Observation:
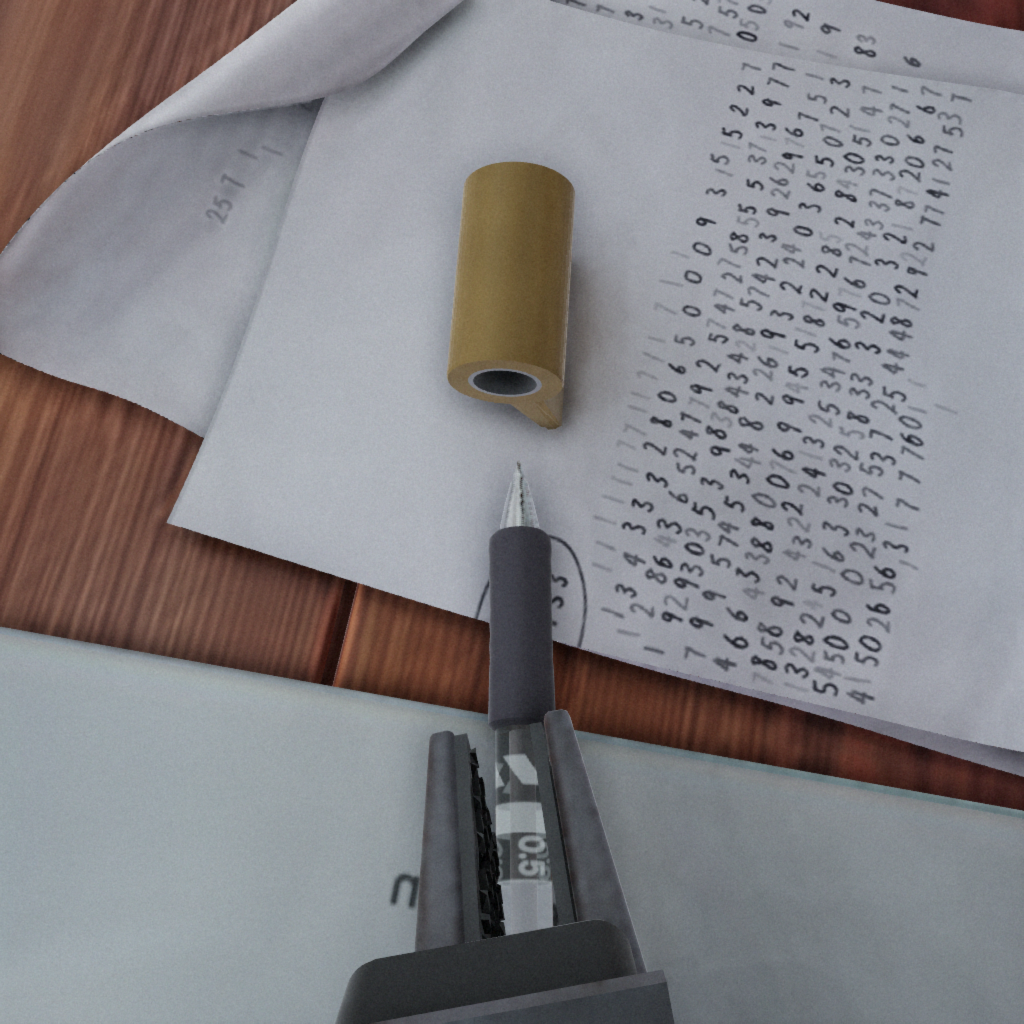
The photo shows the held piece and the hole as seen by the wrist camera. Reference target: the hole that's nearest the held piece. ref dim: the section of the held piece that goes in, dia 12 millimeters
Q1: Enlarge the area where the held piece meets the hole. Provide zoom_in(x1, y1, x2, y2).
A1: zoom_in(300, 300, 670, 670)
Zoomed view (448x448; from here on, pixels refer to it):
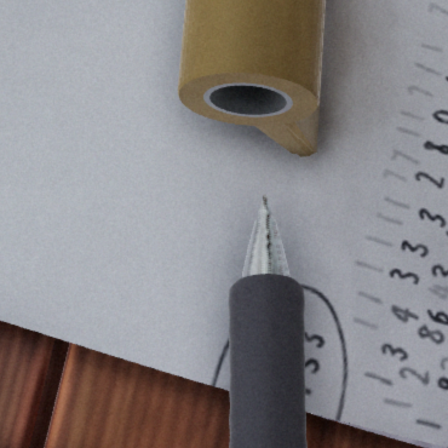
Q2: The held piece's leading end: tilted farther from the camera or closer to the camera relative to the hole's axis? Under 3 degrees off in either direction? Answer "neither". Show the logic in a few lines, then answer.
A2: If it were straight, the held piece would be seen about 72° from end-on
It's seen about 64° from end-on
Its back end leans 72 - 64 = 8° closer to the camera, so its leading end points farther from the camera
So: Farther
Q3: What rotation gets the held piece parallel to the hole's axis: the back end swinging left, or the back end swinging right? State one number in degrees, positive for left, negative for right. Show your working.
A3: Leading end at (265, 194)
30 mm back along its center line: (266, 370)
If it were straight, that would be at (252, 377)
The difference has a component of 14.0 px right
At about 6.48 px/mm, that's 14.0 / 6.48 = 2.2 mm
Its back end leans asin(2.2 / 30) = 4° that way, so its leading end points left
So: 4
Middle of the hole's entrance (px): (248, 100)
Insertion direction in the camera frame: [0.07, -0.96, 0.27]
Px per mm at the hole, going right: 6.1
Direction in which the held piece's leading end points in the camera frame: [-0.01, -0.92, 0.40]
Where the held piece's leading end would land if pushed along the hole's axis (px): (271, 101)
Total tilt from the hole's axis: 9 degrees
